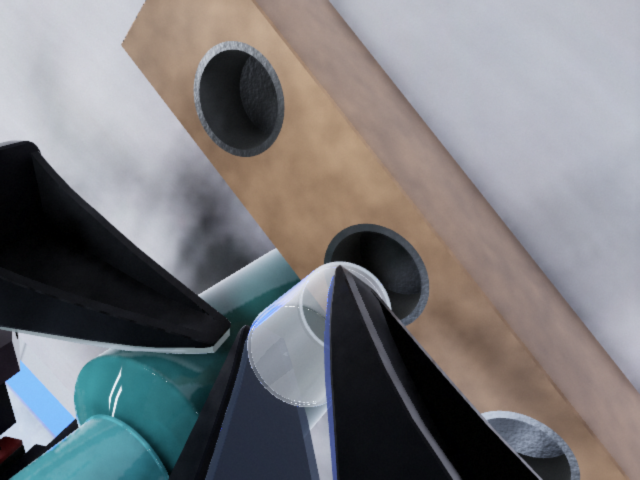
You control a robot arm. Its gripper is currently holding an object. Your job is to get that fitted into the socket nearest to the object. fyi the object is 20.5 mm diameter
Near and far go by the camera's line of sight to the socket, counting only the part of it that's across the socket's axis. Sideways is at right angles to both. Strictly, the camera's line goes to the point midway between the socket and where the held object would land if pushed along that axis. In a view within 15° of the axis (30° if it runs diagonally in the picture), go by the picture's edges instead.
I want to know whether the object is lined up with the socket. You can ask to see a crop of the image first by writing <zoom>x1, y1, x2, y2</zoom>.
<zoom>250, 170, 510, 430</zoom>
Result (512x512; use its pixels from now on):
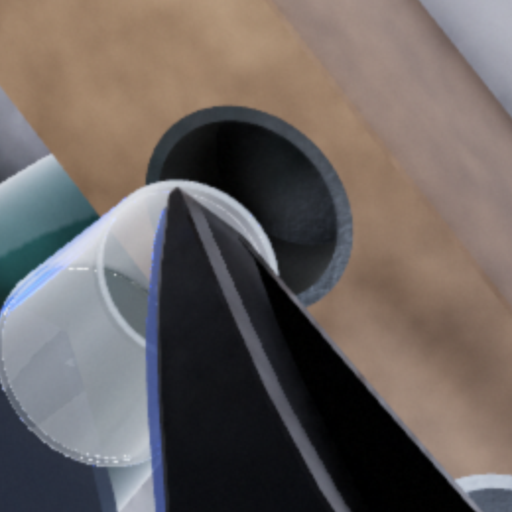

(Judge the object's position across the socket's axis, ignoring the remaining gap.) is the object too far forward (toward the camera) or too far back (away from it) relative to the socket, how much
too far back, 5 mm

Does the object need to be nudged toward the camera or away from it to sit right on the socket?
Toward it

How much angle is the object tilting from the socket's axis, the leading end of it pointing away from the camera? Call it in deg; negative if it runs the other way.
12

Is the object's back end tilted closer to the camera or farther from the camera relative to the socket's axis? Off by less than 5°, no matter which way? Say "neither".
Closer
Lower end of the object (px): [185, 272]
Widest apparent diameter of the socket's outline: 197 px
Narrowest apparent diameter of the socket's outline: 160 px
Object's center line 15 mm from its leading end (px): [133, 324]
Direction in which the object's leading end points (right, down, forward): [0.37, -0.22, 0.90]
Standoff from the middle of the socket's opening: 8 mm
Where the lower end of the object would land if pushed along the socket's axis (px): [219, 240]
